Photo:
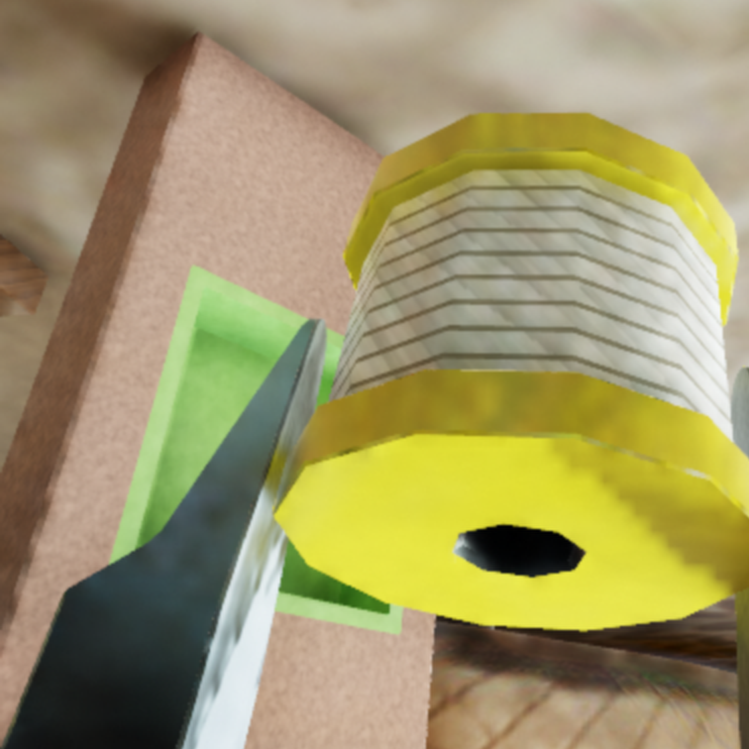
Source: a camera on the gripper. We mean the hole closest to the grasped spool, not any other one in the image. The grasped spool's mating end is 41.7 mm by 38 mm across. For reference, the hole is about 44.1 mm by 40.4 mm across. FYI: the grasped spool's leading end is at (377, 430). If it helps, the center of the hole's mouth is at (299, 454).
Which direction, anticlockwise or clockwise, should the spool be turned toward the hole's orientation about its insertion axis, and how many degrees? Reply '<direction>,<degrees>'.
anticlockwise,8

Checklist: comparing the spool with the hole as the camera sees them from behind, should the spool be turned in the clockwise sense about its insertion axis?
No

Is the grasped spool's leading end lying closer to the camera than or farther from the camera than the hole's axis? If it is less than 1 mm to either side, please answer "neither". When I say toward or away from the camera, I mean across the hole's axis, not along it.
Closer

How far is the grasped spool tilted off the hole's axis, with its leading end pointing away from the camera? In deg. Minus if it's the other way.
-6

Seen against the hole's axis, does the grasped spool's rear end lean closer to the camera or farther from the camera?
Farther

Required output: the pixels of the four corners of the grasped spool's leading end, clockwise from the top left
(360, 272), (442, 340), (398, 610), (287, 556)

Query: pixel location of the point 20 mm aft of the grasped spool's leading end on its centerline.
(509, 390)

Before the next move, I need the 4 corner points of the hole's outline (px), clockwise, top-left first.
(204, 285), (413, 381), (389, 615), (131, 561)

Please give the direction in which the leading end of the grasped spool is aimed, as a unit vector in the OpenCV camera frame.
[-0.82, 0.32, 0.47]

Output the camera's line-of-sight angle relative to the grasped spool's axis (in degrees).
49

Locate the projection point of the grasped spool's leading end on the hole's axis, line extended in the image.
(440, 409)

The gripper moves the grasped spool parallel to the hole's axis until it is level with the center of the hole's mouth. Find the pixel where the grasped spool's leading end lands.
(233, 475)

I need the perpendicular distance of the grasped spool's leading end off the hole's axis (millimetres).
12.1
